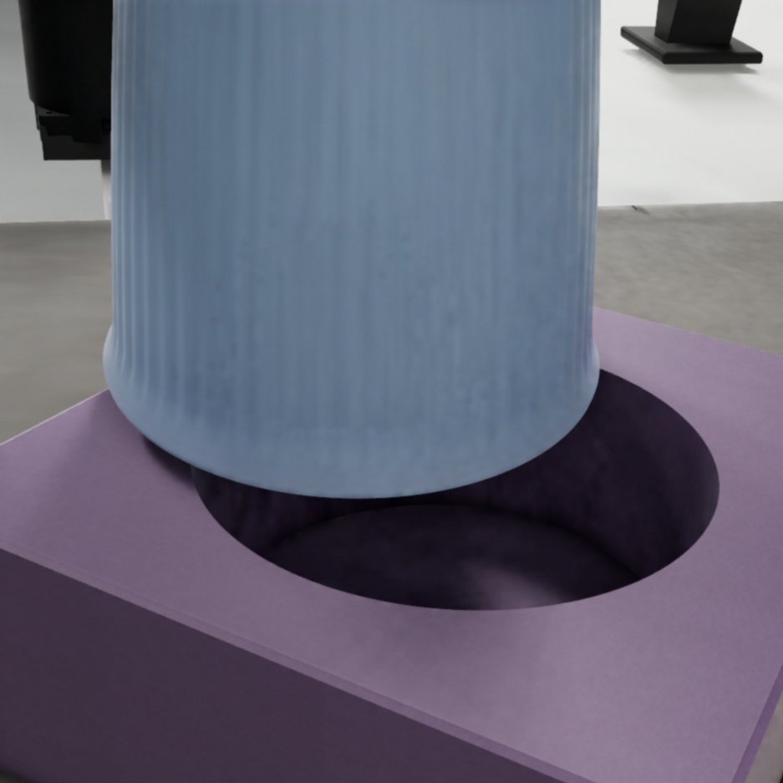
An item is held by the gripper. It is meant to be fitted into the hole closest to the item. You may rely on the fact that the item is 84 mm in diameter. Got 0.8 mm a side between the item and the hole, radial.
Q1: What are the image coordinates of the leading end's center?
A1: [359, 349]

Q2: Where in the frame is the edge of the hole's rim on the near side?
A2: [466, 610]

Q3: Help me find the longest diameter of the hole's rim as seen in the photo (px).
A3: 528

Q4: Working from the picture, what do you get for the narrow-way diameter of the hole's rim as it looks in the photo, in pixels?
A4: 268

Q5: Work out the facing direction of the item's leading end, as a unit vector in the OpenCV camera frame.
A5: [-0.10, 0.83, 0.56]

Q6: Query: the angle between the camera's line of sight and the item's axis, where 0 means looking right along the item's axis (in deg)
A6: 58.1

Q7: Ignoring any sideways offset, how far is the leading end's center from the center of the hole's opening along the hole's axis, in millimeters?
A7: 8 mm

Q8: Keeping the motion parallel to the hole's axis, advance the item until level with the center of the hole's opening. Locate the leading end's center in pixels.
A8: [358, 390]

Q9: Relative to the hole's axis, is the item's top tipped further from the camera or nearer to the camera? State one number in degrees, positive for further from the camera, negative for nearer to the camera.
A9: -6.4

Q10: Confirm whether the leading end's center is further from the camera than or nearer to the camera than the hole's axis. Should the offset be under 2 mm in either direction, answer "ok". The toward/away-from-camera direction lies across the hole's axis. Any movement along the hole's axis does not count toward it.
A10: Further

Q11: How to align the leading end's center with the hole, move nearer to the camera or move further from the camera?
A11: Nearer
